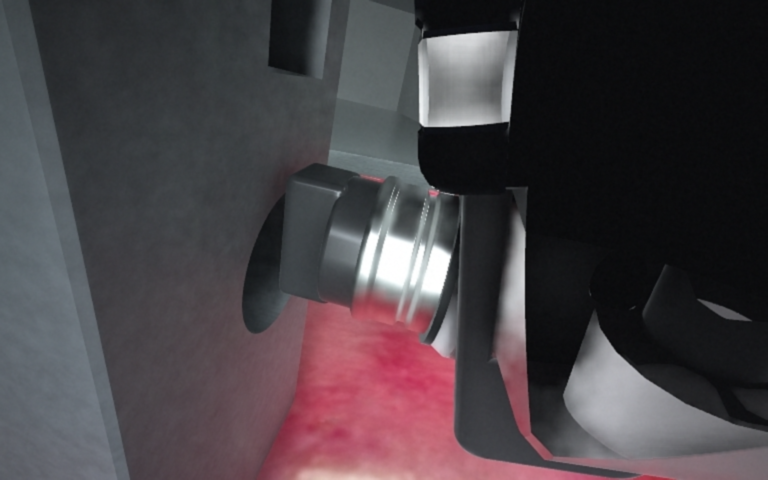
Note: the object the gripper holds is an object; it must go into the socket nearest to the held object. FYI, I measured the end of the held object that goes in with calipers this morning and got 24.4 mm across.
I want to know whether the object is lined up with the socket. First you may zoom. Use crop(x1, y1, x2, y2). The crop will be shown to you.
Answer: crop(90, 30, 520, 460)
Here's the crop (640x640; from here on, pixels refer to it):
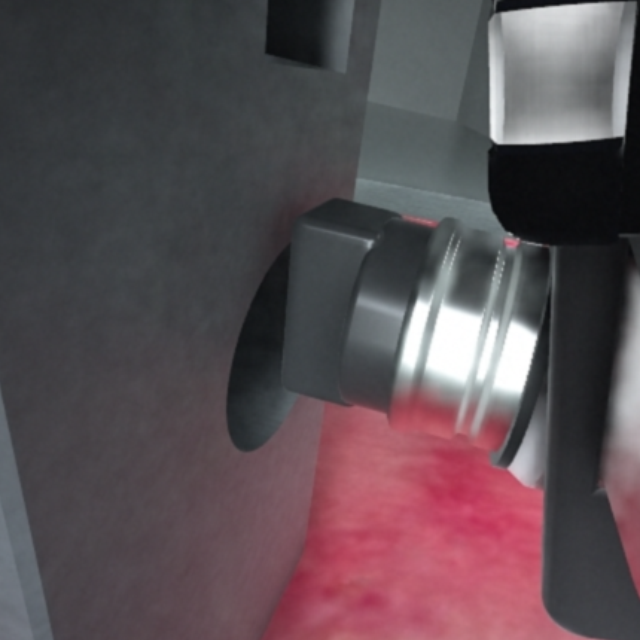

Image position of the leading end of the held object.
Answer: [303, 292]

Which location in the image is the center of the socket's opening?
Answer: [287, 341]

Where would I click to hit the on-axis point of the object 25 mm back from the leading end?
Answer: [514, 346]

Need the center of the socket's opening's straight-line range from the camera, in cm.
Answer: 6.5 cm

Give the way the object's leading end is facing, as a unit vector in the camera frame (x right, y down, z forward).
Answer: [-0.97, -0.25, 0.07]

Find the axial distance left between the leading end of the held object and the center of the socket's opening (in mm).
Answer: 2.3 mm

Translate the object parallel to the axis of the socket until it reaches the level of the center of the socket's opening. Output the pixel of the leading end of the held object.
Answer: [284, 287]

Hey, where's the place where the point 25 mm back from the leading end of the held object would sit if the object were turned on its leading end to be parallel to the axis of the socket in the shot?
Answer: [513, 349]

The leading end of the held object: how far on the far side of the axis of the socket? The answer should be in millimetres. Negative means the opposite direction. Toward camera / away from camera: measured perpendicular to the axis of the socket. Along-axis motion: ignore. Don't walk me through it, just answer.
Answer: -6.3

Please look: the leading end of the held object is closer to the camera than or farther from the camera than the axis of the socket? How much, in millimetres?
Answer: closer, 6.3 mm

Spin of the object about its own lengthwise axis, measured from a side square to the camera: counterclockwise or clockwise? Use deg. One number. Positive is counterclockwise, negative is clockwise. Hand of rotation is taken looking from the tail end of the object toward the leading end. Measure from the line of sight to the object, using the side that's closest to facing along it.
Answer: 27

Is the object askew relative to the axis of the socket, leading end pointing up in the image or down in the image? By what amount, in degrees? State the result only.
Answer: down, 1°

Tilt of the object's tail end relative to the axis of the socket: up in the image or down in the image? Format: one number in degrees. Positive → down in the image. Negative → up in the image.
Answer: -1

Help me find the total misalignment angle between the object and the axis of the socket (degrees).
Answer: 1°
